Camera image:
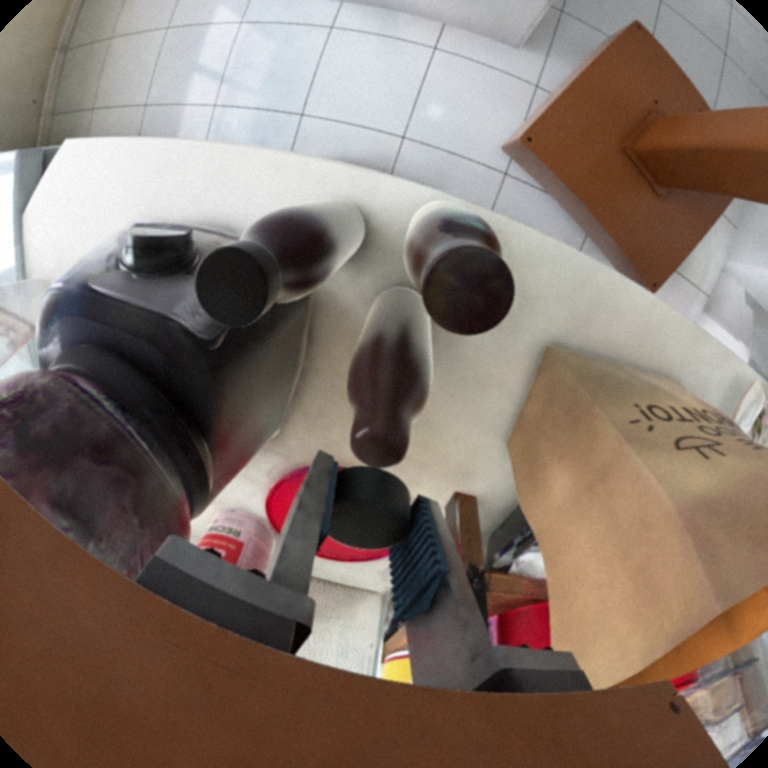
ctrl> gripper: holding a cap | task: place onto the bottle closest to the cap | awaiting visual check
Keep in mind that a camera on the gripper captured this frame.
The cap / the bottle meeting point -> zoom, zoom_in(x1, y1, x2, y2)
zoom_in(270, 370, 450, 550)
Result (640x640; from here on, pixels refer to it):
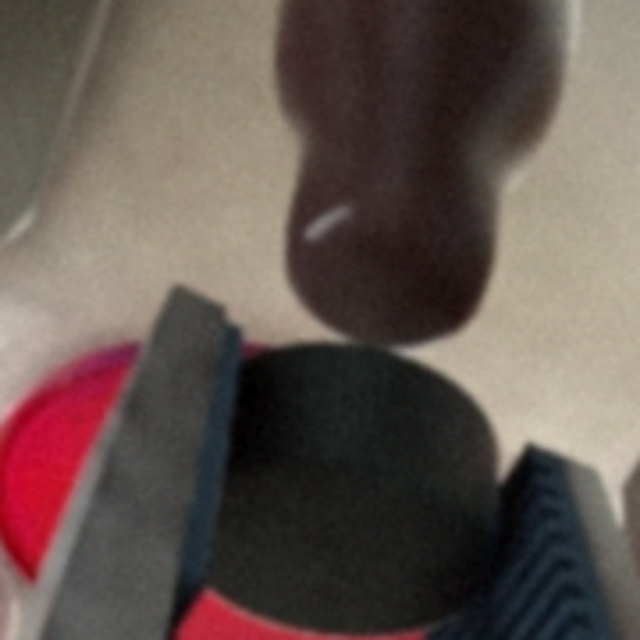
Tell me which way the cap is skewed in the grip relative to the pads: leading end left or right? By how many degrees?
2 deg left
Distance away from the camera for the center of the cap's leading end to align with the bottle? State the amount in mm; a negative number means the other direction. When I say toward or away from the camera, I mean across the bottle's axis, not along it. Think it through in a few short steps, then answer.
Leading end at [347, 443], bottle at [383, 292]
Gap along the axis ≈ 28.3 mm
Pushed straight on, it lands at [378, 267]
Its miss has a component of 24.2 px closer to the camera
Scale that way ≈ 6.14 px/mm
Offset = 24.2 / 6.14 = 3.9 mm
So: 3.9
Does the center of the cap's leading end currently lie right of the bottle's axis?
No
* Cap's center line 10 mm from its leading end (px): [334, 519]
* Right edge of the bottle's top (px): [469, 306]
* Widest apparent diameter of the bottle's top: 175 px
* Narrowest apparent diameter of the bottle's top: 128 px
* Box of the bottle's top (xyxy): [297, 225, 469, 354]
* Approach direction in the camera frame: [0.10, -0.51, 0.85]
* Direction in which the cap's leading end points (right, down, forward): [0.10, -0.54, 0.84]
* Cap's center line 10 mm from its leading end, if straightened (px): [334, 518]
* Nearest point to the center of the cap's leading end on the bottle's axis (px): [353, 468]
